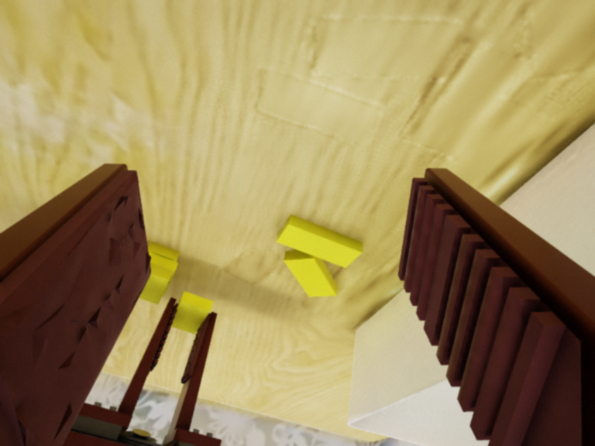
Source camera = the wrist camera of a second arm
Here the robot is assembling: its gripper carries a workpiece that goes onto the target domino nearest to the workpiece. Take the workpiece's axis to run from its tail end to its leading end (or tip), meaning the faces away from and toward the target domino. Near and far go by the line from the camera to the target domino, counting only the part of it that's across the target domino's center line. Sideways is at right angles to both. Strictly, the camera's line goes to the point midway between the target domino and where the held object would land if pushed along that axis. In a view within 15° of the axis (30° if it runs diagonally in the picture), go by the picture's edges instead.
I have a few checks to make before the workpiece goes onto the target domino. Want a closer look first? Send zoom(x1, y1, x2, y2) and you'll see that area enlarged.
zoom(70, 240, 270, 440)
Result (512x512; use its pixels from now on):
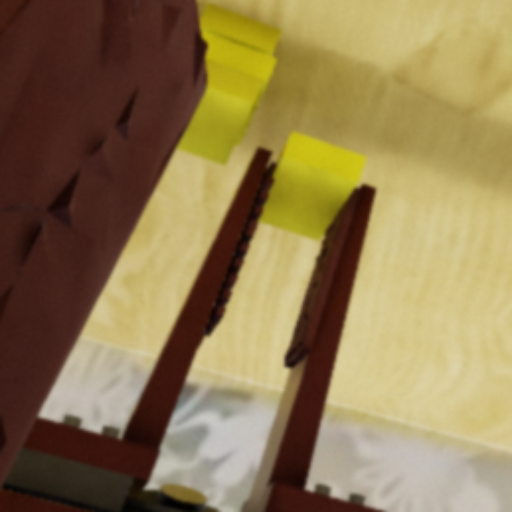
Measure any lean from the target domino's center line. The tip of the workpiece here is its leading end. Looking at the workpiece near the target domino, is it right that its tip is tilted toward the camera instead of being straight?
No
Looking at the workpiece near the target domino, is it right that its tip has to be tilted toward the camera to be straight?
Yes
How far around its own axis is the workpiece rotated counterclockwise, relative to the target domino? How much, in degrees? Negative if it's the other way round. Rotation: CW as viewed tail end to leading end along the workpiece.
1.0
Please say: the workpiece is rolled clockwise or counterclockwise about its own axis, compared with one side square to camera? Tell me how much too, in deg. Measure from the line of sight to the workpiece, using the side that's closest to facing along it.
Clockwise, 4.4°
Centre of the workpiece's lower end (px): (310, 176)
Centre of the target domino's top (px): (202, 123)
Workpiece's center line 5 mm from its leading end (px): (304, 193)
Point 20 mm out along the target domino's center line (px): (171, 193)
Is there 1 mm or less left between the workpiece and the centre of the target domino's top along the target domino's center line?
No
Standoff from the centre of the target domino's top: 0.39 cm
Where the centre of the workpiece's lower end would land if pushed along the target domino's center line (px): (315, 164)
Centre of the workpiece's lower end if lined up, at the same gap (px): (196, 136)
